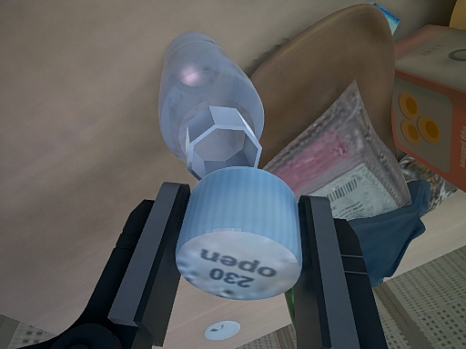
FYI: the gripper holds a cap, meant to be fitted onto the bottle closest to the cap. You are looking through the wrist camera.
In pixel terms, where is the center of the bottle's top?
(225, 158)
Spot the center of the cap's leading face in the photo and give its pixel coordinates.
(242, 207)
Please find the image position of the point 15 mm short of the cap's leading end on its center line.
(239, 246)
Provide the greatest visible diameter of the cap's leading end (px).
107
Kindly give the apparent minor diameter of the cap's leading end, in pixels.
75
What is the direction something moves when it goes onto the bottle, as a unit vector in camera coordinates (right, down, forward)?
[-0.19, -0.56, 0.81]
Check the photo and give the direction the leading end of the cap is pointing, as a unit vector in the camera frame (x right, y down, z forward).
[0.10, -0.62, 0.78]
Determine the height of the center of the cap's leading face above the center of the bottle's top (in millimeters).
20.6
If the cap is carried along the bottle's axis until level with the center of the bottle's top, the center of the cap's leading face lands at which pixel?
(231, 171)
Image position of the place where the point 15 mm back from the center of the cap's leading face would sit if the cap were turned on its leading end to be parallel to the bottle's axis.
(255, 243)
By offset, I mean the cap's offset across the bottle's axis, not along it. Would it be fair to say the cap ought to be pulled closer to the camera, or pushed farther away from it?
pulled
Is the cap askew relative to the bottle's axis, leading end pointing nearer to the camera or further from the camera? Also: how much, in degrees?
0 deg
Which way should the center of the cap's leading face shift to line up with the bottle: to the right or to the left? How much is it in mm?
0.7 mm left
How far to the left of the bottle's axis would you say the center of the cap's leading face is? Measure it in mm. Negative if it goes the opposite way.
-0.7
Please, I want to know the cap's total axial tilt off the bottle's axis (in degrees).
17
